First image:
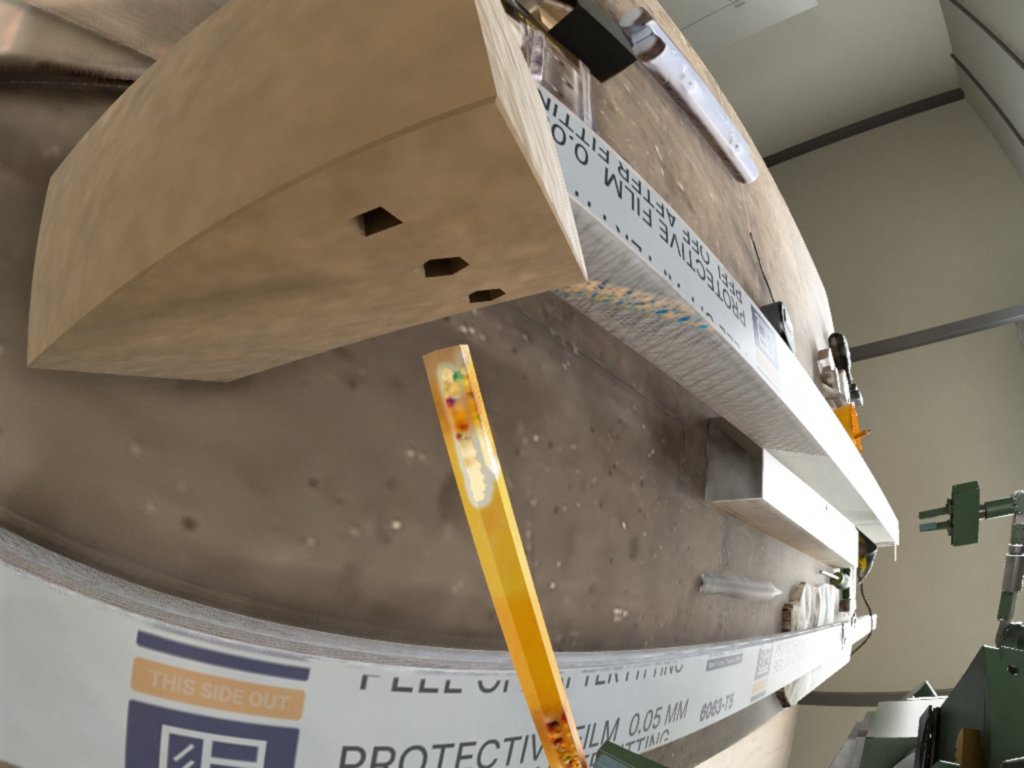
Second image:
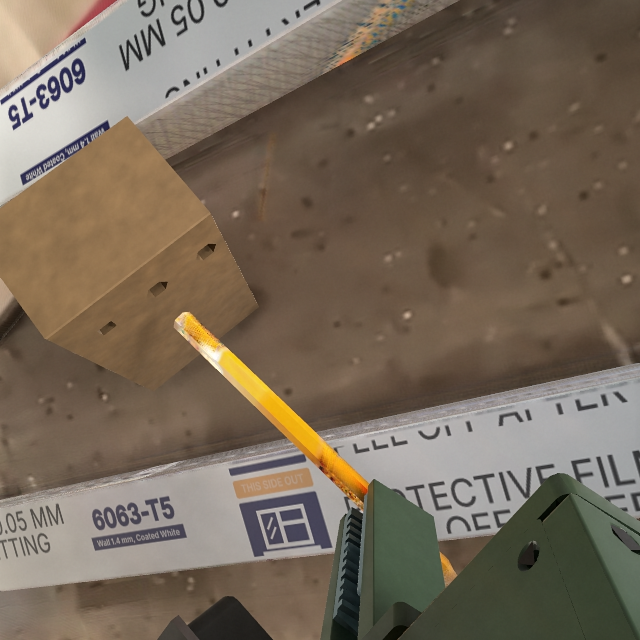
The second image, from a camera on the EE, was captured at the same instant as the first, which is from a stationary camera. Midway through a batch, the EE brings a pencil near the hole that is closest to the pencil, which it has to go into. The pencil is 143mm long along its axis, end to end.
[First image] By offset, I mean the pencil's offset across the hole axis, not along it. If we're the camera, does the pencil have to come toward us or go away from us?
toward us
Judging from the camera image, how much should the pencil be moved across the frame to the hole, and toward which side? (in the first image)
1.6 mm toward the right
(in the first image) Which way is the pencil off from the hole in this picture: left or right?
left
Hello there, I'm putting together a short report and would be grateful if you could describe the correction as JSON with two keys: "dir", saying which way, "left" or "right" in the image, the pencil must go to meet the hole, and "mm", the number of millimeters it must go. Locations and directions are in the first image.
{"dir": "right", "mm": 1.6}
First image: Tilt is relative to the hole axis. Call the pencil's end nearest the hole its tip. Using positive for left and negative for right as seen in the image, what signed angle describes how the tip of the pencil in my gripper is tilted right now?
5°
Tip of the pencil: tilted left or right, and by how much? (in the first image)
Left by 5°
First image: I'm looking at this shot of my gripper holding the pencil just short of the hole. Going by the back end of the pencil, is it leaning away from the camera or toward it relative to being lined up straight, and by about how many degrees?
Away from the camera, 5°
